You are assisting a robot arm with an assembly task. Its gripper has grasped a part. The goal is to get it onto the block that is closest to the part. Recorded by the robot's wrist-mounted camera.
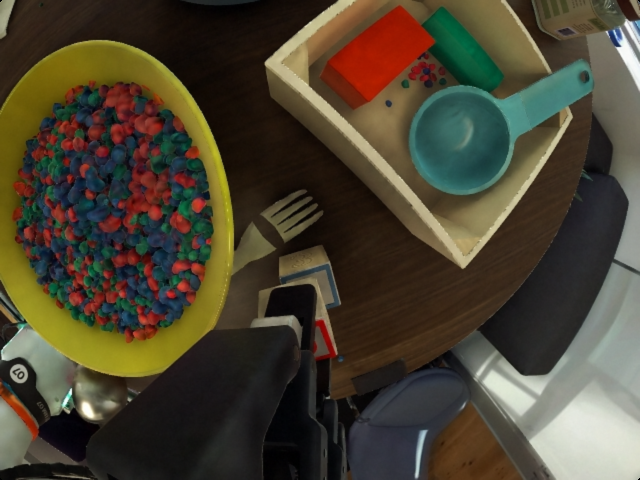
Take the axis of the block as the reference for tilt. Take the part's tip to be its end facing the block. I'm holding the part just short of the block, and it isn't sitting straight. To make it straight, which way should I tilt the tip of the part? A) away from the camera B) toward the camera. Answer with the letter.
A
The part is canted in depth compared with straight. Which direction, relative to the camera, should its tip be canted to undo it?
Away from the camera
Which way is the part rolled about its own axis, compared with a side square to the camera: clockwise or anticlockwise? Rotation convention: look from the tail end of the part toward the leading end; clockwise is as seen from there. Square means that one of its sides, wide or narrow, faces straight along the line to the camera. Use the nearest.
Anticlockwise
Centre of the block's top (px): [311, 292]
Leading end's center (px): [294, 303]
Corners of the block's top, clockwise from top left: [279, 278], [329, 263], [340, 305], [294, 318]
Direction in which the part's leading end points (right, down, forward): [-0.15, -0.50, 0.85]
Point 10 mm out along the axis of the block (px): [313, 301]
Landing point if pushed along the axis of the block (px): [293, 294]
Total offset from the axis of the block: 9.8 mm
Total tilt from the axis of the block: 12°
